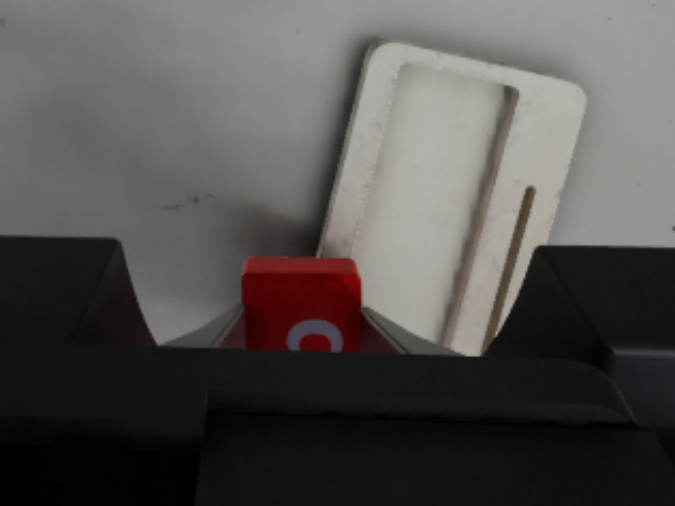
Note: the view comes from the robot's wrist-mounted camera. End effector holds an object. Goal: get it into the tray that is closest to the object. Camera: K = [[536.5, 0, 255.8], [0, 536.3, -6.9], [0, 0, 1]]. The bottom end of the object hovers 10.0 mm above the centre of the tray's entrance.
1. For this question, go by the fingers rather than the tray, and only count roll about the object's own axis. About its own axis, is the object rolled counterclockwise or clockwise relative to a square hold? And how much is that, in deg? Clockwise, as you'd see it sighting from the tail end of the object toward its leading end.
Counterclockwise, 0.9°
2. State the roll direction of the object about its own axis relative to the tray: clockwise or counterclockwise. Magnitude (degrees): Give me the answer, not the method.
Counterclockwise, 14.0°
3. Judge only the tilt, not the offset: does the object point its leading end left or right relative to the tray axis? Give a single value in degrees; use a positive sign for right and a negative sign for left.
-1.6
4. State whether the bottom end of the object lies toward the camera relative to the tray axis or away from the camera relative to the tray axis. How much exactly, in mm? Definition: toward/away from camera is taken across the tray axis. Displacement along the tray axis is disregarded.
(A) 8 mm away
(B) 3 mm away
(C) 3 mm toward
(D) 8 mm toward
A
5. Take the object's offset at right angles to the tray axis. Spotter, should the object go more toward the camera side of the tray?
Yes
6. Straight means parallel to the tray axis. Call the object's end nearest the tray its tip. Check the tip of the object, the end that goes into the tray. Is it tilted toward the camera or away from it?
Away from it
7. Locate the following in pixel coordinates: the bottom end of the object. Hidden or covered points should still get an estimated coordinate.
(301, 315)
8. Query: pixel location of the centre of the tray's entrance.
(415, 244)
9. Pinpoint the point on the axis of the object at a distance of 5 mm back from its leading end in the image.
(301, 325)
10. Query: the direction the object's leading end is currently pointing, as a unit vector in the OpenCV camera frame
[0.06, 0.04, 1.00]
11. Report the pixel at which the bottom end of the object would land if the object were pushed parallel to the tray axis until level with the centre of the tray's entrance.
(300, 292)
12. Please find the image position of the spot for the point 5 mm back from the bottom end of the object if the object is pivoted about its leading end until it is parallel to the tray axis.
(301, 327)
